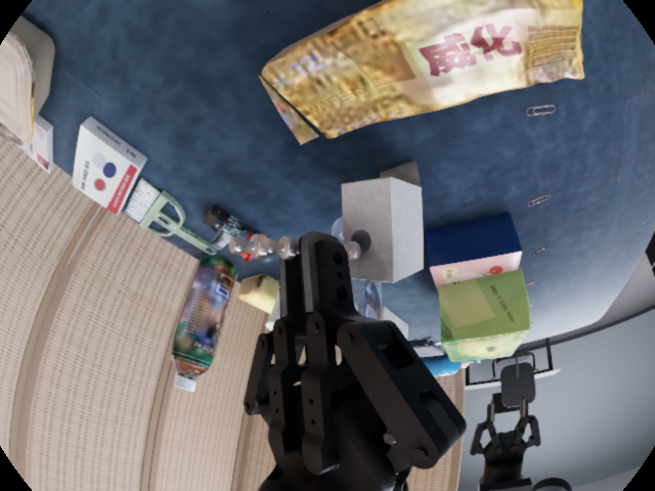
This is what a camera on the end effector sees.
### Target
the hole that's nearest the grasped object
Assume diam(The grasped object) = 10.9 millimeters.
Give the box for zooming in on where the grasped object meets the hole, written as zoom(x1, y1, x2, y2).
zoom(310, 200, 420, 310)
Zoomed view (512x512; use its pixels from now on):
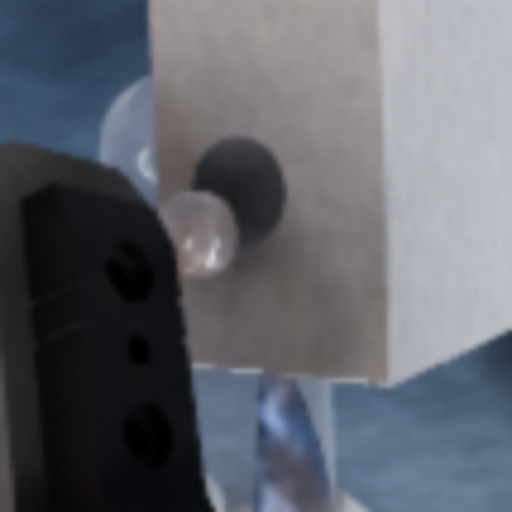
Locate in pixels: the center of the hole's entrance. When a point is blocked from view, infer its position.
(238, 191)
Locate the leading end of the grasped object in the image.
(206, 235)
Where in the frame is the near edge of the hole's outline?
(285, 183)
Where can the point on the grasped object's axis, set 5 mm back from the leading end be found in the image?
(181, 234)
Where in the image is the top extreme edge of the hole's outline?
(230, 136)
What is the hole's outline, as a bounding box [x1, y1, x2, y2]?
[192, 136, 285, 245]
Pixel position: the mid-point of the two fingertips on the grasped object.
(1, 257)
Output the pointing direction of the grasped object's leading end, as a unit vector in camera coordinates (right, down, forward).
[0.72, 0.04, 0.70]
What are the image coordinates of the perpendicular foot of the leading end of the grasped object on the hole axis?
(227, 192)
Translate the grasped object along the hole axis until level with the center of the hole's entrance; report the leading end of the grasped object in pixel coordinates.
(217, 233)
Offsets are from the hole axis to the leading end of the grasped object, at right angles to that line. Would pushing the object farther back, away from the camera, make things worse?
Yes
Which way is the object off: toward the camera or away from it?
Away from the camera, 4 mm.
